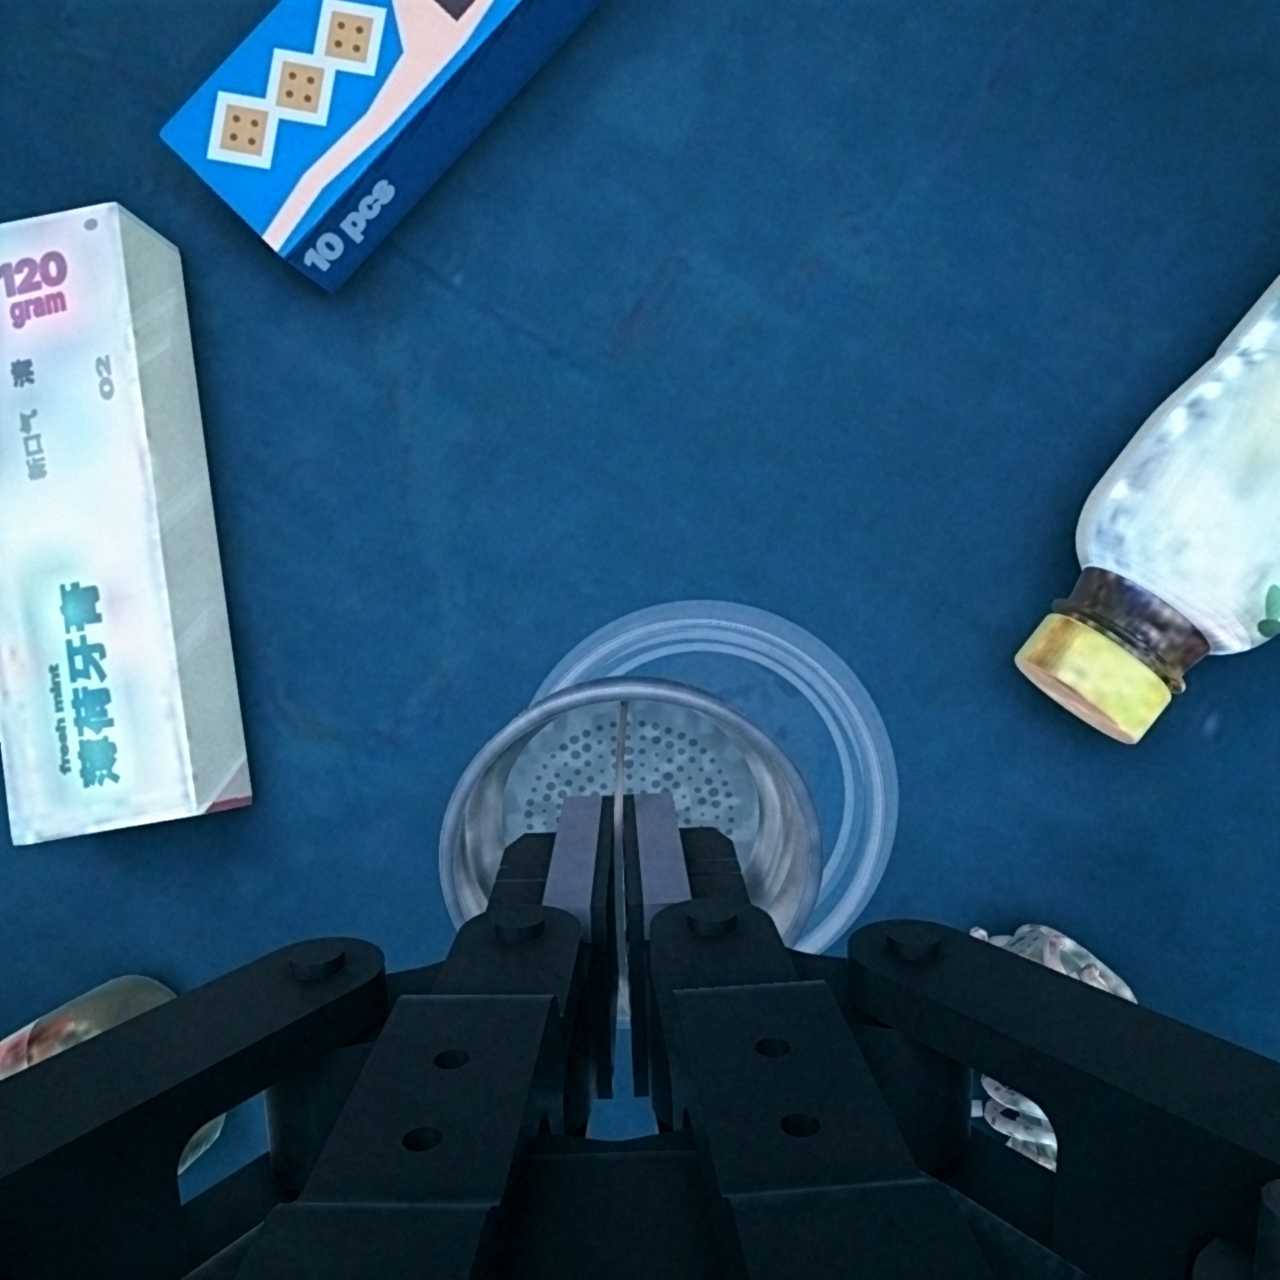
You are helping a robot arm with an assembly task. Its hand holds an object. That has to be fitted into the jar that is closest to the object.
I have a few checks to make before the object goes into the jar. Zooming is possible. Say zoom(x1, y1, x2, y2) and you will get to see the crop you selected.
zoom(290, 460, 980, 1150)
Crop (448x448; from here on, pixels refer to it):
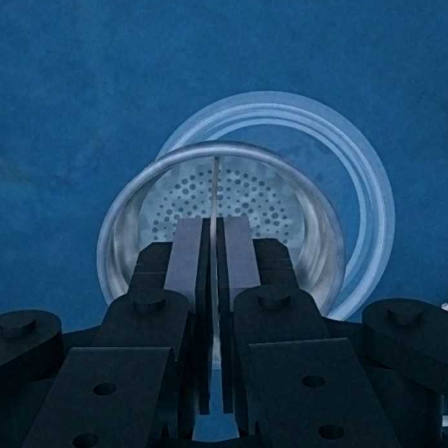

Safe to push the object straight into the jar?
No. Tilt the object's tail end 6 degrees to the left and 19 degrees toward the top of the picture, pivoting on its leading end. Shift the object 9 mm to the right. Then guide it straight in.

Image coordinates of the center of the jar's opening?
(262, 225)

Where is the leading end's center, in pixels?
(221, 231)

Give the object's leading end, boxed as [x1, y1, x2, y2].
[125, 142, 315, 314]

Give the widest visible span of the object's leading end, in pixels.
191 px

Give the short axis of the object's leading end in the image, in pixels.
172 px

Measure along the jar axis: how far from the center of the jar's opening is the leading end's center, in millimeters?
Hard to tell from nearly end-on: roughly 2 to 21 mm. A look from the side would help.

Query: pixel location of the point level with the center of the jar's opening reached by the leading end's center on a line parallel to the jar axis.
(226, 225)
